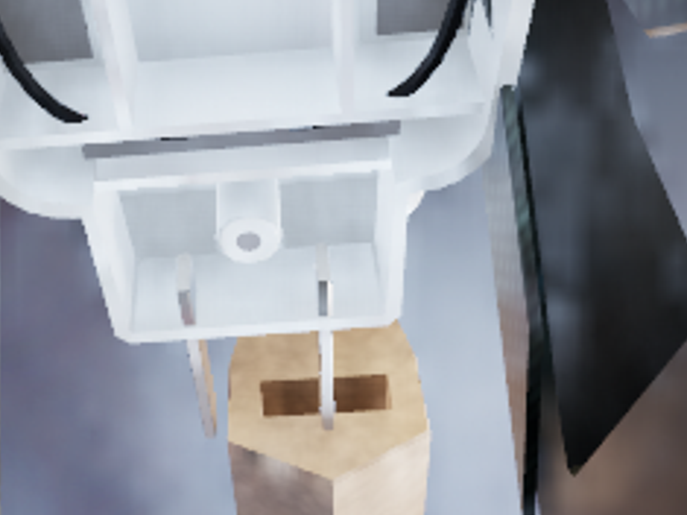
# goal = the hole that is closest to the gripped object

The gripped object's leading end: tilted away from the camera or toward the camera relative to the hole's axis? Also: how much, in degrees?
7° away

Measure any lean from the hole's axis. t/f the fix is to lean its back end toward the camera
false

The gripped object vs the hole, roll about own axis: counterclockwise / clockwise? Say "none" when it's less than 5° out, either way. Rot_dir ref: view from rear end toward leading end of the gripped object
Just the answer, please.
none

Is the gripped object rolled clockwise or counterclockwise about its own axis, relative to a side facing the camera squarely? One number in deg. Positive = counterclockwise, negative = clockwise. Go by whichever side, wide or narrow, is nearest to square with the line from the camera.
-3

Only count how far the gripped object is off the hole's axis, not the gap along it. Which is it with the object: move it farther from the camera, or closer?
Move it farther from the camera, 3.8 mm.

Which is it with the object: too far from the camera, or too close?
Too close to the camera, 3.8 mm.

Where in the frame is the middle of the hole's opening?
[324, 395]

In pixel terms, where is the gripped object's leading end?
[268, 417]

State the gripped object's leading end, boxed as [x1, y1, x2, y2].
[204, 394, 334, 440]

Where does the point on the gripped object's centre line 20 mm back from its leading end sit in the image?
[254, 285]

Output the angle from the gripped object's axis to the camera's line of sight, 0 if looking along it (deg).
38

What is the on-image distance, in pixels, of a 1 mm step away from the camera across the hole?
6.3

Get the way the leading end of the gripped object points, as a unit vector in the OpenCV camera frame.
[0.07, 0.61, 0.79]

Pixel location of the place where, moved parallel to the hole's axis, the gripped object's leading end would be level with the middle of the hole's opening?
[269, 423]

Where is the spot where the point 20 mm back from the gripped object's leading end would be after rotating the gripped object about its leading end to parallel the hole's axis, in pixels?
[255, 268]
